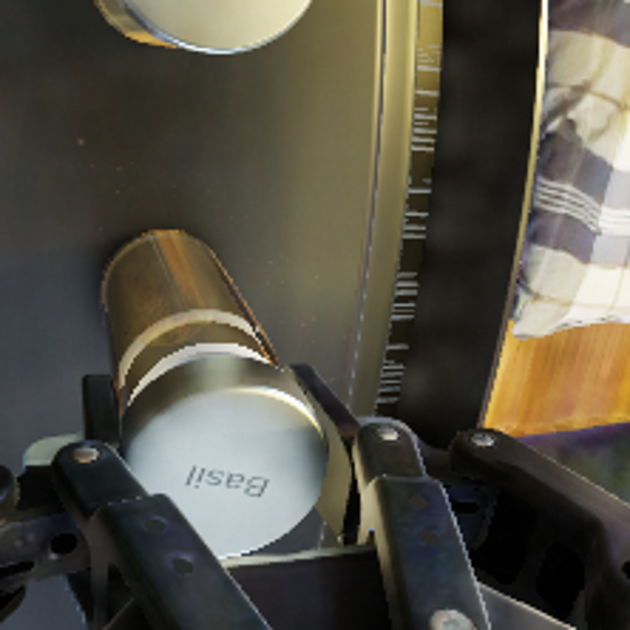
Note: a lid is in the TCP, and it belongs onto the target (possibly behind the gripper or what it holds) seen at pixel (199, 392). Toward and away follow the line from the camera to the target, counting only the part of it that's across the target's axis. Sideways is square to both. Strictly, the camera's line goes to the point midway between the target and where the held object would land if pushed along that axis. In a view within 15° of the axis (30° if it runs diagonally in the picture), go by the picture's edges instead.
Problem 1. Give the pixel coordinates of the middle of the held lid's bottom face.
(215, 443)
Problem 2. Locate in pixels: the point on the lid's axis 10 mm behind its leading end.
(223, 470)
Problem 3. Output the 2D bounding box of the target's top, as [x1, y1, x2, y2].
[115, 314, 279, 461]
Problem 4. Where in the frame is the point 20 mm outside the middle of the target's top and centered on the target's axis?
(214, 434)
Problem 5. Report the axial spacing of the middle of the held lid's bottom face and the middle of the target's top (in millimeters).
28.9 mm
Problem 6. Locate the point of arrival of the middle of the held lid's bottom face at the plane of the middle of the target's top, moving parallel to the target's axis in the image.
(193, 380)
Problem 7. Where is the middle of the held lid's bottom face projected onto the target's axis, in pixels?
(222, 456)
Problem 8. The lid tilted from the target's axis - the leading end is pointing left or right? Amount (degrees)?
0°
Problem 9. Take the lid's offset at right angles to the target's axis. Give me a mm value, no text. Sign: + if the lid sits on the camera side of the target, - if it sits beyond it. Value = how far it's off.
4.0
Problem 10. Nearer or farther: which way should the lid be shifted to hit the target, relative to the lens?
Farther
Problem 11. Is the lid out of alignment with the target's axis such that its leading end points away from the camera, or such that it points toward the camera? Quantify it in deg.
Toward, 1°
